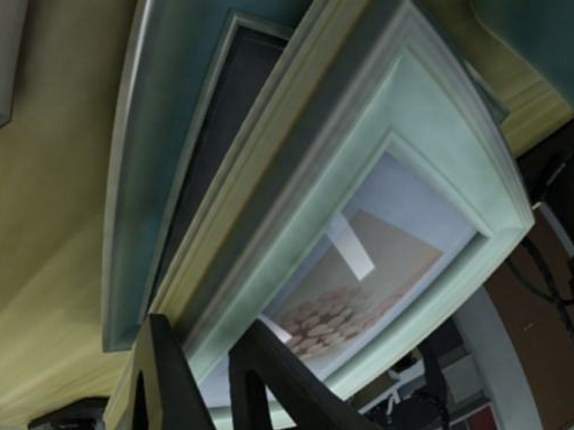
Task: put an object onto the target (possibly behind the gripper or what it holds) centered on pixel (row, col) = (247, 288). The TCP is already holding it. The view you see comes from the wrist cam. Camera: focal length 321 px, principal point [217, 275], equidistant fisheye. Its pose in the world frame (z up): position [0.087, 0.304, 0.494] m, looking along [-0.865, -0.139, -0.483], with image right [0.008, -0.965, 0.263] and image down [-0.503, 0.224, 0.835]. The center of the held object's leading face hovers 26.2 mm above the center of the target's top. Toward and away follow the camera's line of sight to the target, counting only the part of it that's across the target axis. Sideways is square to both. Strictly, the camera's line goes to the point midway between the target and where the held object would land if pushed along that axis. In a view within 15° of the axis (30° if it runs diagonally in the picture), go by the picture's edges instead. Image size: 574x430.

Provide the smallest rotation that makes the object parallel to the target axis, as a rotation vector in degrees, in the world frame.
[0, -12, 0]
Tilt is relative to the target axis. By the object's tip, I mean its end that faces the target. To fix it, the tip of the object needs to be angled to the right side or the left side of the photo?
It needs to be angled to the right side.
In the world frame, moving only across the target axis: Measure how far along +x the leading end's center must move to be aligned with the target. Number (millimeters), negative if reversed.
16
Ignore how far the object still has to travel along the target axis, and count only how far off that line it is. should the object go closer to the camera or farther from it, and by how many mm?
closer to the camera, 18 mm
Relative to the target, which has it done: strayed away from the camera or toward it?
away
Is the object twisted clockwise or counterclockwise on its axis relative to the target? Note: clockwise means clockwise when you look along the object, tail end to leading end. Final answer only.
Clockwise
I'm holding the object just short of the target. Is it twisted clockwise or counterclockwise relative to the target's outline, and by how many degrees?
Clockwise, 11.0 degrees.
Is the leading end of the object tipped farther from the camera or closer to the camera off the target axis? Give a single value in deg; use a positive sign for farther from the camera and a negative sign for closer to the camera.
10.6
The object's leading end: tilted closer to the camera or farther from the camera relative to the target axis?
Farther
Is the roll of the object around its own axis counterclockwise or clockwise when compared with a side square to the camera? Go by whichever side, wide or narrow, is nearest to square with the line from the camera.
Counterclockwise
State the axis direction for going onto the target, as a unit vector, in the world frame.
[0.00, 0.00, -1.00]
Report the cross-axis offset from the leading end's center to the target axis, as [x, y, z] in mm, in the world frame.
[16.1, 7.1, 0.0]
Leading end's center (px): [317, 316]
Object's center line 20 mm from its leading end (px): [338, 355]
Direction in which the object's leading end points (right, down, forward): [-0.26, -0.72, 0.65]
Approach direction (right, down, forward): [-0.26, -0.84, 0.48]
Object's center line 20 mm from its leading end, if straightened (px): [335, 359]
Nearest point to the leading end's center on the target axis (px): [313, 304]
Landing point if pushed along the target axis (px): [295, 265]
